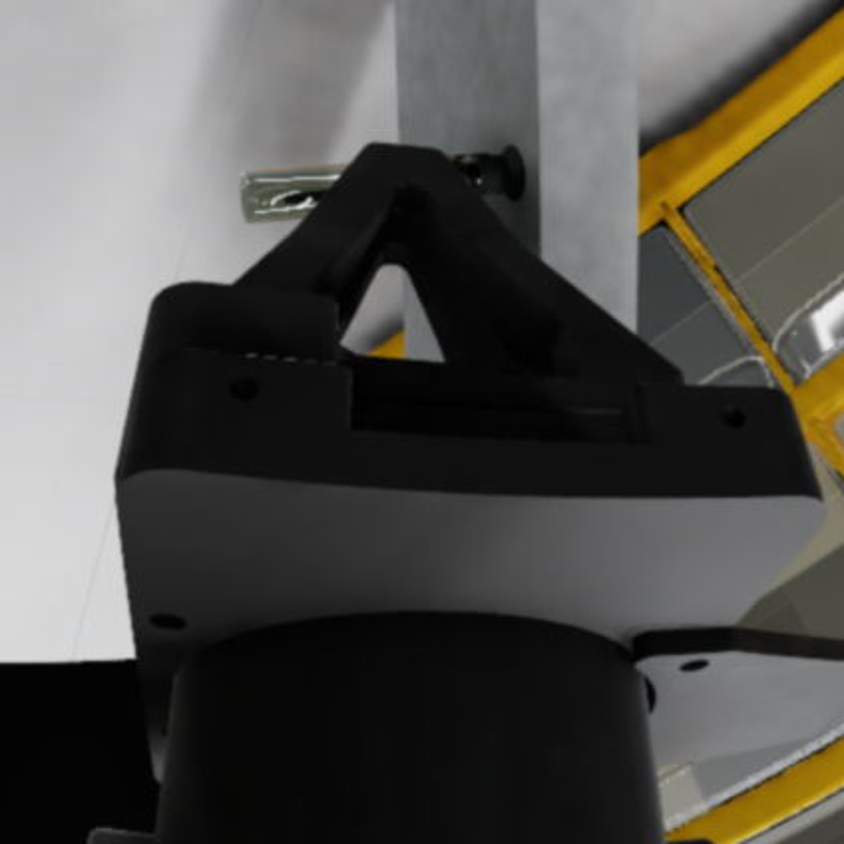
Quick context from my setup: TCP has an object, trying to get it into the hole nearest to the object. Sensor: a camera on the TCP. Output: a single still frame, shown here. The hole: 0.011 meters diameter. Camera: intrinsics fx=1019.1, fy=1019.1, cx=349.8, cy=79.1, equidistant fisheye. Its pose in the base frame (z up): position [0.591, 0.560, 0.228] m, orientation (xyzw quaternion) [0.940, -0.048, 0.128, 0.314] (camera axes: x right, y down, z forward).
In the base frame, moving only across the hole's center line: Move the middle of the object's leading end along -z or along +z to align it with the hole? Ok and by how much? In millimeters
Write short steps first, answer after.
Move toward the bottom of the picture ≈ -0.1 mm, along [-0.11, -0.73, 0.68]
Move to the far side ≈ -2.4 mm, along [-0.10, -0.67, -0.74]
z: -0.1 × 0.68 + -2.4 × -0.74 = 1.7 mm
Answer: 1.7 mm +z
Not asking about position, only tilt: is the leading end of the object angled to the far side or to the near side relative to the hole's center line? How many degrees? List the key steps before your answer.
If it were straight, the object would be seen about 64° from end-on
It's seen about 66° from end-on
Its tail end leans 66 - 64 = 2° to the far side, so its leading end points to the near side
Answer: 2° to the near side
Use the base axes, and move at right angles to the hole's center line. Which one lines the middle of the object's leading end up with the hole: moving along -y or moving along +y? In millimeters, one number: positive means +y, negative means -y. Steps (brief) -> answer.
Move toward the bottom of the picture ≈ -0.1 mm, along [-0.11, -0.73, 0.68]
Move to the far side ≈ -2.4 mm, along [-0.10, -0.67, -0.74]
y: -0.1 × -0.73 + -2.4 × -0.67 = 1.7 mm
Answer: 1.7
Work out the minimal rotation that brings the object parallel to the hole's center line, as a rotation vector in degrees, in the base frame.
[0, 1, -1]
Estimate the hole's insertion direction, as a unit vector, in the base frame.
[0.99, -0.15, 0.00]
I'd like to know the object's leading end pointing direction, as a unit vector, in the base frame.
[0.99, -0.13, 0.02]
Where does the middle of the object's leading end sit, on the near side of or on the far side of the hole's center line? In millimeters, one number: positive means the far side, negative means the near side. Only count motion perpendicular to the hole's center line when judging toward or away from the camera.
2.4
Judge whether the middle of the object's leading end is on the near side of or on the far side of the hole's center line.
Far side
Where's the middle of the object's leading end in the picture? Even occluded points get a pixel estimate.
[504, 174]
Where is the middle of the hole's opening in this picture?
[512, 173]
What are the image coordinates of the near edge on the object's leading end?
[512, 173]
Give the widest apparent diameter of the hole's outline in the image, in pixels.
57
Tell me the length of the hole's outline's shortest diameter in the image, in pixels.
25
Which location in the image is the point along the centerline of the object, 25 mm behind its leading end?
[380, 185]
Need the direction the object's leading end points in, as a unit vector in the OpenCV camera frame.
[0.96, -0.06, 0.27]
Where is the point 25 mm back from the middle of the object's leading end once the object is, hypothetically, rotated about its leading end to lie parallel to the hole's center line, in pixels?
[381, 185]
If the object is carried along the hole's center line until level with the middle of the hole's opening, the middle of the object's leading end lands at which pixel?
[507, 174]
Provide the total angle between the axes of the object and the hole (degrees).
1
